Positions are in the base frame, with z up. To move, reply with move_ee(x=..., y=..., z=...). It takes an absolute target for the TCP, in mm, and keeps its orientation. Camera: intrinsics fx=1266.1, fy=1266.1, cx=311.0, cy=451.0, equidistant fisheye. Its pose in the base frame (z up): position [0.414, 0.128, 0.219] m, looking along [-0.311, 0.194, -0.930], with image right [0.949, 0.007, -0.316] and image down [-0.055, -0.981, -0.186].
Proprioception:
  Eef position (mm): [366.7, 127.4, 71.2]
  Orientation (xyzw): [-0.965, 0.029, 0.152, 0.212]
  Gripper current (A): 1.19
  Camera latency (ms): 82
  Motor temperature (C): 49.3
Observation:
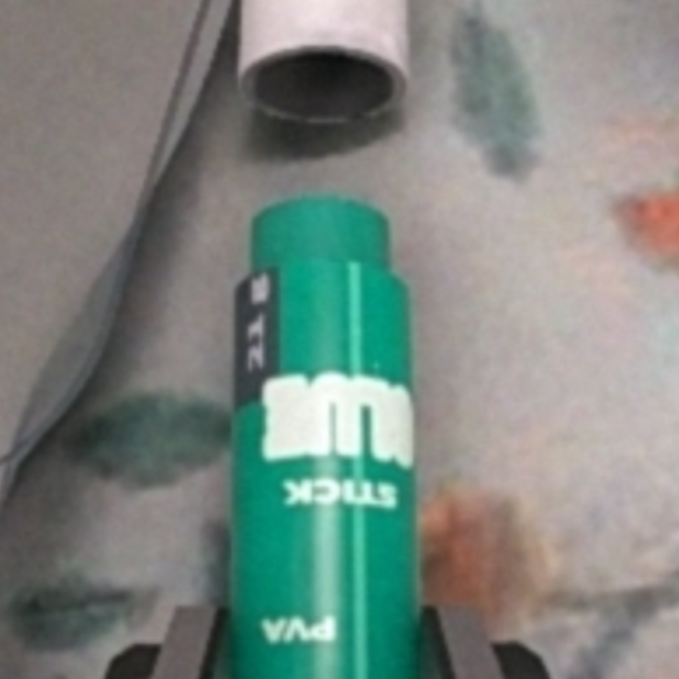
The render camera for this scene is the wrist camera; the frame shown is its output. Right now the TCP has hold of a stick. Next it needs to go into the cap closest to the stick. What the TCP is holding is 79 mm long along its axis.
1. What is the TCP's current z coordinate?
71.2 mm
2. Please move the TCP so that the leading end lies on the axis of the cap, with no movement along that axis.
move_ee(x=367.5, y=127.4, z=73.3)
